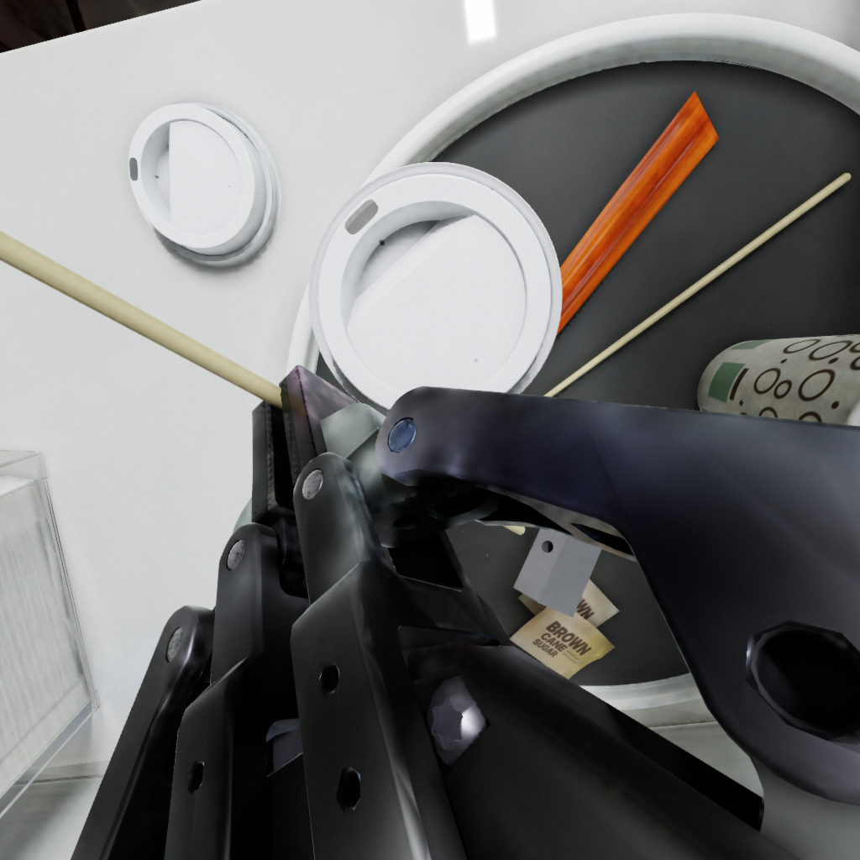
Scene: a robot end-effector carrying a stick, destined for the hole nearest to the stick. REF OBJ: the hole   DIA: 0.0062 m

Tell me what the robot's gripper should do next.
Tilt the stick's rear end 4° toward the top of the picture, pivoting on its leading end. Move the stick 4 mm right and 3 mm toward the bottom of the picture. Then guide it straight in.
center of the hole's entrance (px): (547, 546)
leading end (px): (521, 530)
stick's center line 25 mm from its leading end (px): (496, 516)
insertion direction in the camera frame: [0.60, 0.46, 0.65]
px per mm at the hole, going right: 1.9
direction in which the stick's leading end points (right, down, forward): [0.59, 0.41, 0.69]
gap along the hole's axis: 21 mm
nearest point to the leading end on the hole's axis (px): (529, 534)
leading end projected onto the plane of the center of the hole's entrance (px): (539, 542)
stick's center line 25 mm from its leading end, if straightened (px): (496, 513)
